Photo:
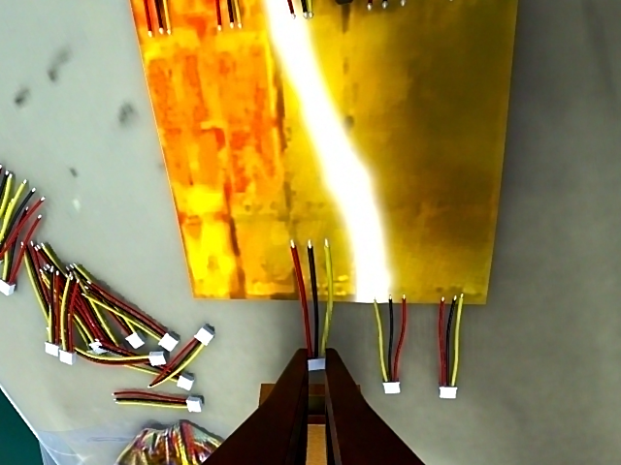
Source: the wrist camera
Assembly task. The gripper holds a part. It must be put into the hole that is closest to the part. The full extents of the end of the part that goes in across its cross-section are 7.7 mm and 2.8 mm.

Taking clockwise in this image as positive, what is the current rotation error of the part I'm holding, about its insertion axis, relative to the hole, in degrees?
-7°
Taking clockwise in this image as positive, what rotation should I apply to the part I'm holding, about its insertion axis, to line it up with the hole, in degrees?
+7°
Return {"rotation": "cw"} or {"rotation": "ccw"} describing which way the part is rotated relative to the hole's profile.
{"rotation": "ccw"}
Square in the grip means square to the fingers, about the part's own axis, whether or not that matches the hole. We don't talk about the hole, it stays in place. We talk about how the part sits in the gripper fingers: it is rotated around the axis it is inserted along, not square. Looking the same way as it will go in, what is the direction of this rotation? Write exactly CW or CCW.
CCW
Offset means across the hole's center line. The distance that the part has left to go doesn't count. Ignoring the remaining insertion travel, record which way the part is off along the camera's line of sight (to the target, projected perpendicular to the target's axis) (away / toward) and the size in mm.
Away, 4.8 mm
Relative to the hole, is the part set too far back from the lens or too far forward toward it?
Too far back from the lens, 4.8 mm.
